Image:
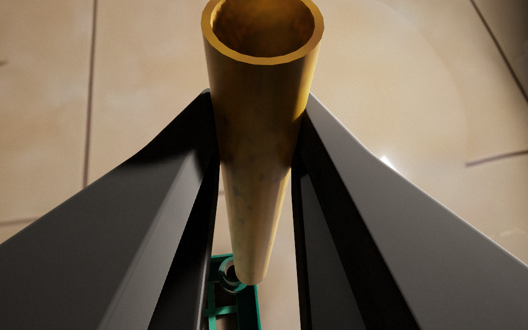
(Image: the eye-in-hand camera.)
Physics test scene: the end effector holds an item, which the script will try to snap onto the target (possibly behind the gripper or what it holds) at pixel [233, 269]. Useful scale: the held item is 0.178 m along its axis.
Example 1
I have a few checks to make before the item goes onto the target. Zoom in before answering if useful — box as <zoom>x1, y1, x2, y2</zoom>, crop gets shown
<zoom>170, 220, 280, 330</zoom>
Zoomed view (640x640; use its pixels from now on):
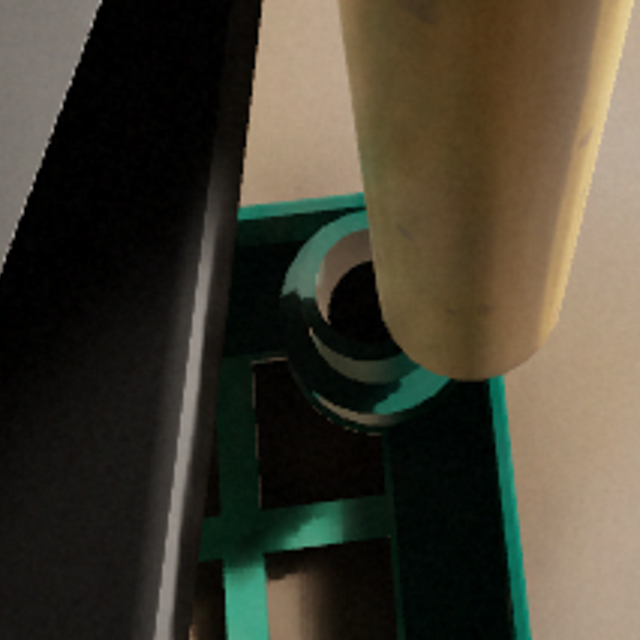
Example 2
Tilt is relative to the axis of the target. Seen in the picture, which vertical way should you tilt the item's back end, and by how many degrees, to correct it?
Down, 5°
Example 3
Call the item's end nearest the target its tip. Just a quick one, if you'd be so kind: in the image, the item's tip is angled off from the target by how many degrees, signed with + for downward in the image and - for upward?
+5°
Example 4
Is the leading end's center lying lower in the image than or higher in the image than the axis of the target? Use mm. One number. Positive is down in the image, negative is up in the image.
0.4
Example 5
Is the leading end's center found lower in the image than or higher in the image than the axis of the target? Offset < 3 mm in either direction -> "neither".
neither
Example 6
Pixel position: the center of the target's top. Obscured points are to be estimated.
[371, 285]
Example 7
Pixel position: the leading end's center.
[471, 283]
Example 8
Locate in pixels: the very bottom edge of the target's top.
[368, 362]
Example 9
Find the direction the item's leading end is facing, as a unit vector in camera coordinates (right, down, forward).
[-0.04, 0.49, 0.87]
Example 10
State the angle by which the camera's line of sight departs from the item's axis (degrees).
12 degrees
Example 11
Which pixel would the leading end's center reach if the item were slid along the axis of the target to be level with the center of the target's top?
[470, 289]
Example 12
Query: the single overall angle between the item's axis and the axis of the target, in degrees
5 degrees
